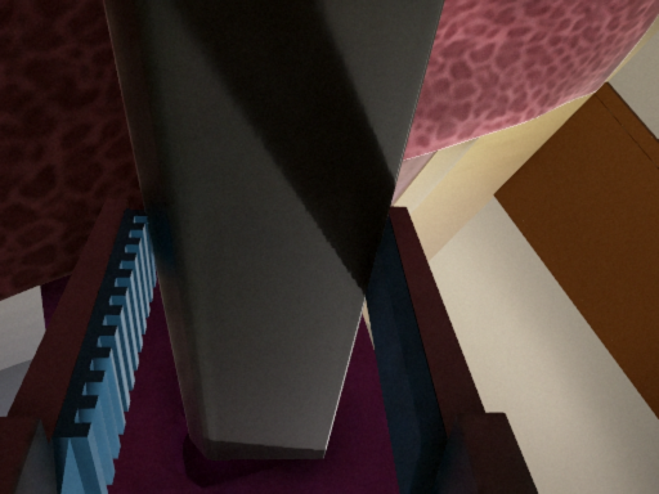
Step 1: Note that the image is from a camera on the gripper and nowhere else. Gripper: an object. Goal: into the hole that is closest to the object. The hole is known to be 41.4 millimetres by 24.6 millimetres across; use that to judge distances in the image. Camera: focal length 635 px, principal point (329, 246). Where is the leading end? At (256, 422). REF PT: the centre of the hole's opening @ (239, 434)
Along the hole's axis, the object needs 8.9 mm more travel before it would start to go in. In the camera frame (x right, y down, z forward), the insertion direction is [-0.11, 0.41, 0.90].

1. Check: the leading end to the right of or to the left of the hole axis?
right

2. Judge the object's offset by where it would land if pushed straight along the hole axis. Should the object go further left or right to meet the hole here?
left

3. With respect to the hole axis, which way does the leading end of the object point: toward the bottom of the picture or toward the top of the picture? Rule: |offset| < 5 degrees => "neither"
down

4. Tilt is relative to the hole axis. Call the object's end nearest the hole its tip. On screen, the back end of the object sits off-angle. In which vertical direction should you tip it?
Down

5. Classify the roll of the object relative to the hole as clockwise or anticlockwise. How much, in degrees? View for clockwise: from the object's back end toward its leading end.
clockwise, 15 degrees

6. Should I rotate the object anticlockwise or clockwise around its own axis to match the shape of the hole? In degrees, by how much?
anticlockwise, 15 degrees

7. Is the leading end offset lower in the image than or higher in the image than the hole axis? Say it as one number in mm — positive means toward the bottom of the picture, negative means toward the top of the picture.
-2.5

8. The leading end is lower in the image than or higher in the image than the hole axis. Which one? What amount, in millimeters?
higher, 2.5 mm

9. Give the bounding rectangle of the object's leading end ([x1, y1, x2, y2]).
[189, 387, 323, 460]

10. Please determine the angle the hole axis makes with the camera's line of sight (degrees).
8 degrees

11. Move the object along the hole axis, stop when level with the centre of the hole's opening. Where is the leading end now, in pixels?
(256, 427)
